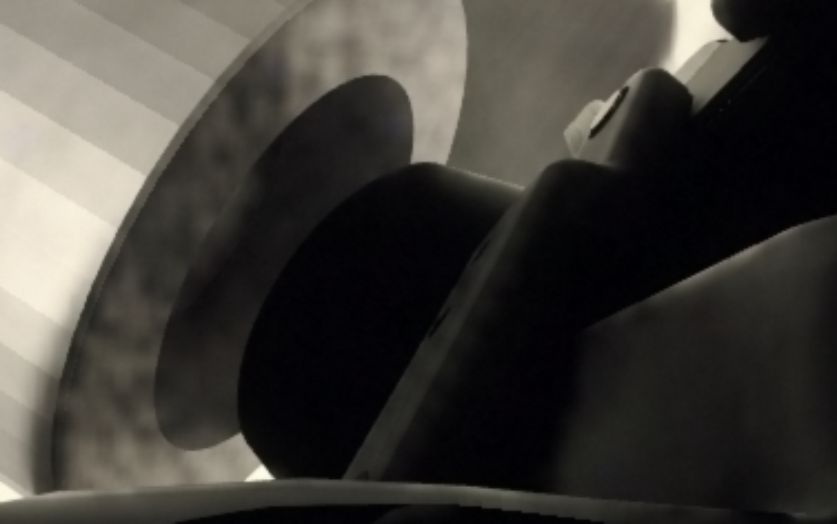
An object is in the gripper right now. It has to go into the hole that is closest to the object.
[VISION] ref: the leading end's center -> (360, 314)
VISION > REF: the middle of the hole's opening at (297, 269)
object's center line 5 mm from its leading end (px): (387, 332)
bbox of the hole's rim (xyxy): [155, 74, 413, 449]
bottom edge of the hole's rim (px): (189, 450)
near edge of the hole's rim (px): (215, 219)
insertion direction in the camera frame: [-0.85, -0.50, 0.18]
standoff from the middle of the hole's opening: 9.8 mm
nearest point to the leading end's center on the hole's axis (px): (357, 304)
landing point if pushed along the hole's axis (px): (302, 279)
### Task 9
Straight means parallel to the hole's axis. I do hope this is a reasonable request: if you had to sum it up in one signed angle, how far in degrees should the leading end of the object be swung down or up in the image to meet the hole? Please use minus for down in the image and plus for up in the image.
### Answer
-3°
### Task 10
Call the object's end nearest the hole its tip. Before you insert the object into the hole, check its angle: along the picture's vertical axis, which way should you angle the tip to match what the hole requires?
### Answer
Down
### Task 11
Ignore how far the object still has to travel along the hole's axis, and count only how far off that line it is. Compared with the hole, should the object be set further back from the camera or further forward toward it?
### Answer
Further forward
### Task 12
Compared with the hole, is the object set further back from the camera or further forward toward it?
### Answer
Further back
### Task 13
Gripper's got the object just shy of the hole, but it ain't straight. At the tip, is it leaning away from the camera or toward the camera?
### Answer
Away
